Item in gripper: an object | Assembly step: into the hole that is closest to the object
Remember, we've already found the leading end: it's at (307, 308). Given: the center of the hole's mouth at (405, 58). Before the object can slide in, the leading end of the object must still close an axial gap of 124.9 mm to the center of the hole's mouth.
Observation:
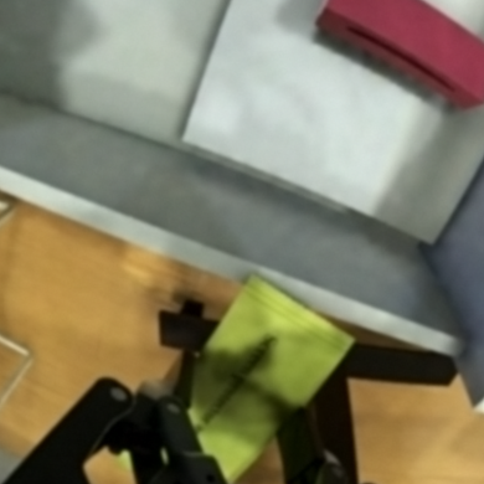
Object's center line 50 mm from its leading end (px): (243, 392)
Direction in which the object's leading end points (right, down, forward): [0.55, -0.83, -0.14]
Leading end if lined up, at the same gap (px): (309, 309)
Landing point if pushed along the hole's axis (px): (403, 56)
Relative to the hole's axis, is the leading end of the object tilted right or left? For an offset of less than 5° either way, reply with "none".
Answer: Right
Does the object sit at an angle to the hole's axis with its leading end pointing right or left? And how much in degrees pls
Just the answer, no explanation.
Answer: Right, 11°
